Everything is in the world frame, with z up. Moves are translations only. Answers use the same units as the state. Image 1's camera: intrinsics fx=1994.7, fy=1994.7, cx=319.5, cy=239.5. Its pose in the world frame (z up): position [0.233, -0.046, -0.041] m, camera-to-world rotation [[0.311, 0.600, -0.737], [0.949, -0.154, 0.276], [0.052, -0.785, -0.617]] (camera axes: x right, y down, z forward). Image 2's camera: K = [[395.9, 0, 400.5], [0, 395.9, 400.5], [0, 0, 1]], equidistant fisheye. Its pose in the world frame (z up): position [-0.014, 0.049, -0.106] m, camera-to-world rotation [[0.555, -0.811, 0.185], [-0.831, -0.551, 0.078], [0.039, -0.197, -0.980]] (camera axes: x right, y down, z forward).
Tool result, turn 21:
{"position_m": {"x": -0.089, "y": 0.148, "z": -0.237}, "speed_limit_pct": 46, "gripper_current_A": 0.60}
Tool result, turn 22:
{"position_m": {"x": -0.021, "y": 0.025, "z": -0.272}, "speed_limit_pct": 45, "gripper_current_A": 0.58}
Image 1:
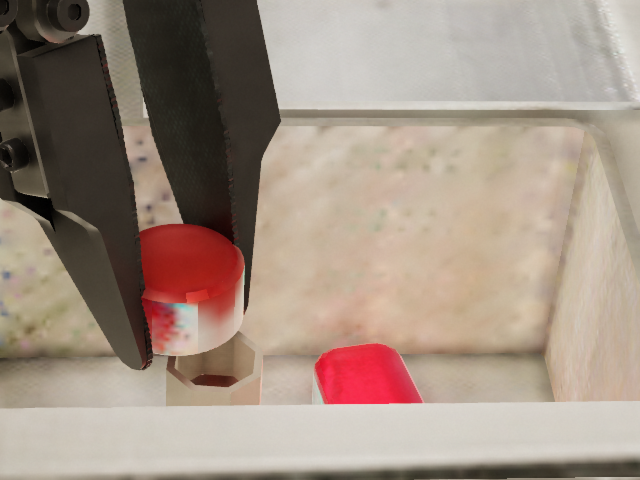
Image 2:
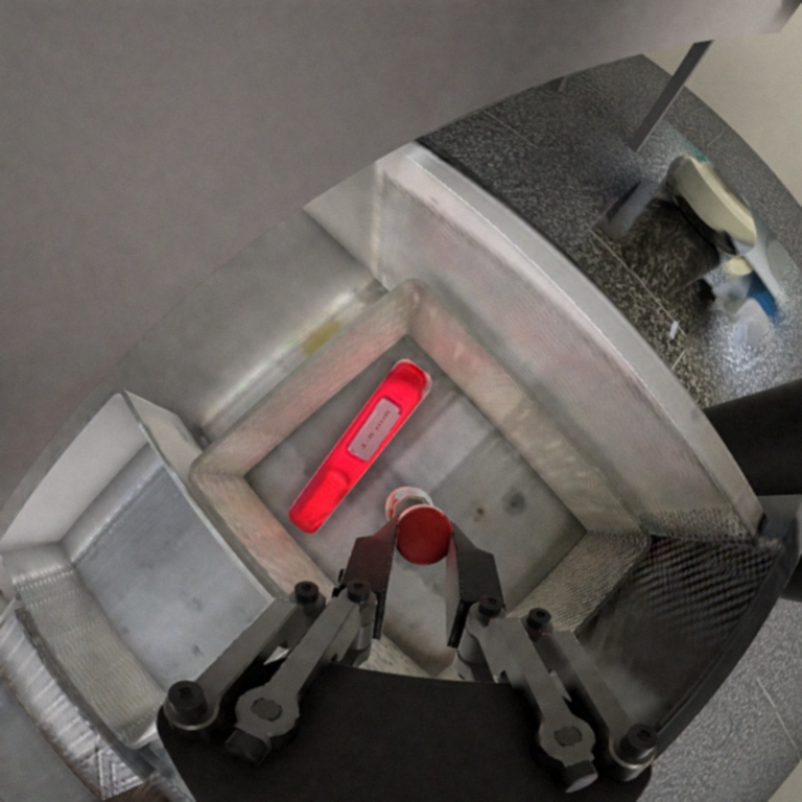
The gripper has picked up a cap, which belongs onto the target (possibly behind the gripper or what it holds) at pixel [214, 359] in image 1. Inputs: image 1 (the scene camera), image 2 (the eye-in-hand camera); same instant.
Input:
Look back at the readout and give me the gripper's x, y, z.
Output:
{"x": -0.021, "y": 0.025, "z": -0.272}
